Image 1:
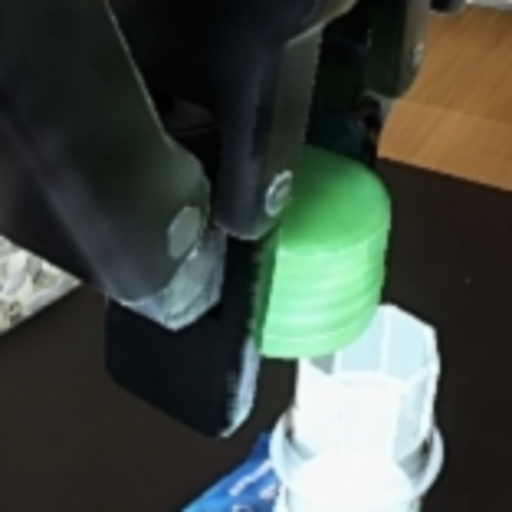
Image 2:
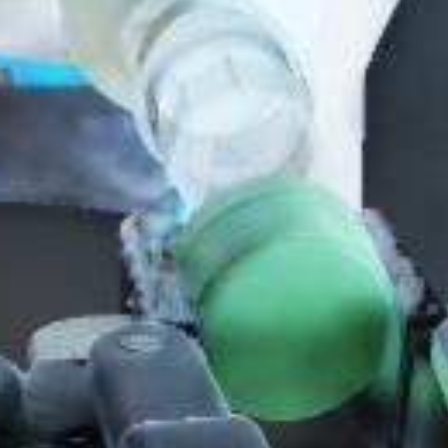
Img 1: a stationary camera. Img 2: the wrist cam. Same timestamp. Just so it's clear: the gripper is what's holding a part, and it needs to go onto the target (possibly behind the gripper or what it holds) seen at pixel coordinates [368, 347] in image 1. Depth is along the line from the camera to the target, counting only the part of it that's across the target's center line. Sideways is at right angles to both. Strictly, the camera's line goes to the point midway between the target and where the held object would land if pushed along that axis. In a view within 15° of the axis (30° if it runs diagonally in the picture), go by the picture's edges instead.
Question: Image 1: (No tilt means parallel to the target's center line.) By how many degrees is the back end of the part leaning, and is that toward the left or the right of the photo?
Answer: 3°, toward the right.

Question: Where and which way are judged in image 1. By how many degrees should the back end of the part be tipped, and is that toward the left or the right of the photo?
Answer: 3°, toward the left.

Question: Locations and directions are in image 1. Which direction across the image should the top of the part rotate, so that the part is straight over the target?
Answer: Left

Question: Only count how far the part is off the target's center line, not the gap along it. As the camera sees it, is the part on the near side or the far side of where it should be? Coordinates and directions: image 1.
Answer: the far side

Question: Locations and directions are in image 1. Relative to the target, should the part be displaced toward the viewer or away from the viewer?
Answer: Toward the viewer

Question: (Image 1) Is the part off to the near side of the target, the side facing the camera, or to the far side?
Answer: far

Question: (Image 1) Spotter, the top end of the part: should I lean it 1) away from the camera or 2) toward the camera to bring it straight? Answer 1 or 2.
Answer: 1

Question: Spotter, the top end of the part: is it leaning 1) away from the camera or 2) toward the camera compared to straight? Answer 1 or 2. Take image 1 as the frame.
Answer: 2

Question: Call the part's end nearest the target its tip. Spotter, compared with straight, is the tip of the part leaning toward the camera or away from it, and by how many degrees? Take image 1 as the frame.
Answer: Away from the camera, 2°

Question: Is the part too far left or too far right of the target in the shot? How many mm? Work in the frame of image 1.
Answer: Left, 12.1 mm
